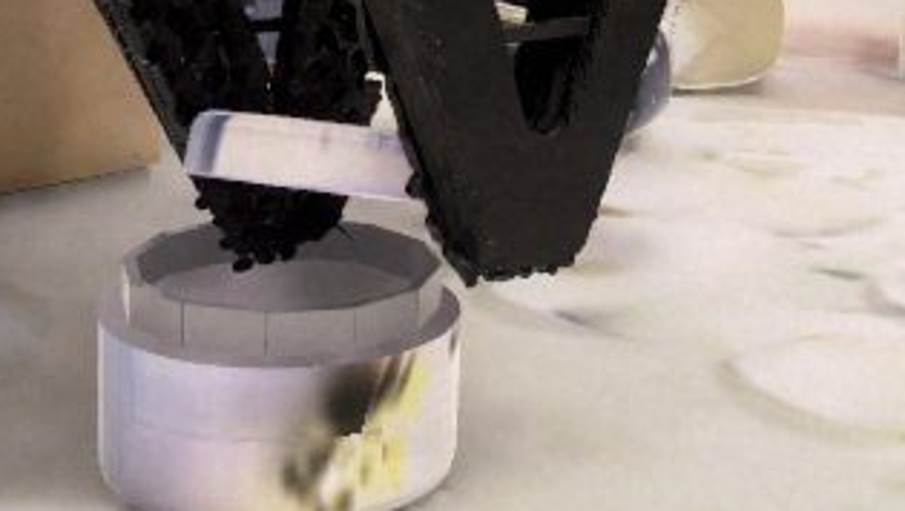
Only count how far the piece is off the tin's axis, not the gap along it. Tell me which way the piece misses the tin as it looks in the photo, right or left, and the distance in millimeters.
Right, 10.4 millimeters
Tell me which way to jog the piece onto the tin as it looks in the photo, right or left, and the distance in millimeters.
Left, 10.4 millimeters
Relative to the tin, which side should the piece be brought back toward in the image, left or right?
Left
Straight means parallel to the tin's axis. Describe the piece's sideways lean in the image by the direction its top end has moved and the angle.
Right, 7°
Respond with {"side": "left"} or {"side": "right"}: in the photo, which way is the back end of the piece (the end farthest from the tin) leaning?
{"side": "right"}
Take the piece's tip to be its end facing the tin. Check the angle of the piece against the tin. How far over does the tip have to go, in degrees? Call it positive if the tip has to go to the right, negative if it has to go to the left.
+7°
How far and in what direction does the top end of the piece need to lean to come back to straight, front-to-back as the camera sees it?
16° toward the camera
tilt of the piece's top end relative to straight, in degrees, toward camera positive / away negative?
-16°
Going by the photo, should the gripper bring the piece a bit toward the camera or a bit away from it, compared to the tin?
A bit away from the camera, 6.3 mm.
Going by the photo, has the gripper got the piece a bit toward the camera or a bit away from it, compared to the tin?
A bit toward the camera, 6.3 mm.
